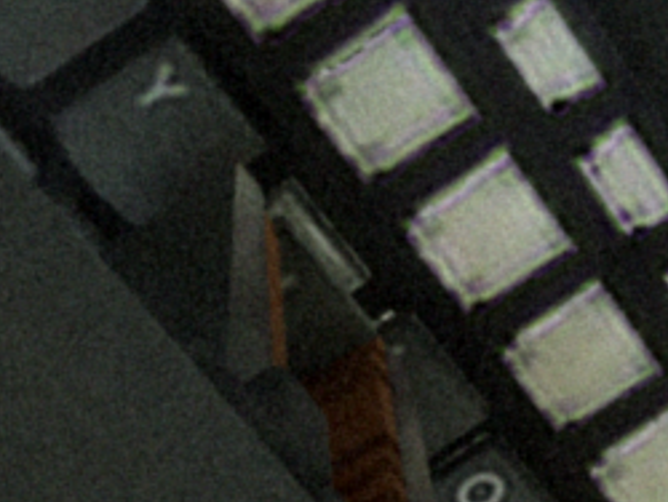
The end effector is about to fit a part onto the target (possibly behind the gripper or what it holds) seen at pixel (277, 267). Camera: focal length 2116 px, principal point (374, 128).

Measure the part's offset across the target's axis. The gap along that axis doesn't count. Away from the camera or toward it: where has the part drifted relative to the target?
Toward it
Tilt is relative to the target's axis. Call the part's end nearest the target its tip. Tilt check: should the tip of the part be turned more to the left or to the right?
left
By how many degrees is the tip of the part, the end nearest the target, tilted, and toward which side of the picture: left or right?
7° to the right
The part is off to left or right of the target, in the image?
Left
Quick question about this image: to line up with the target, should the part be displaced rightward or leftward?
It should be displaced rightward.
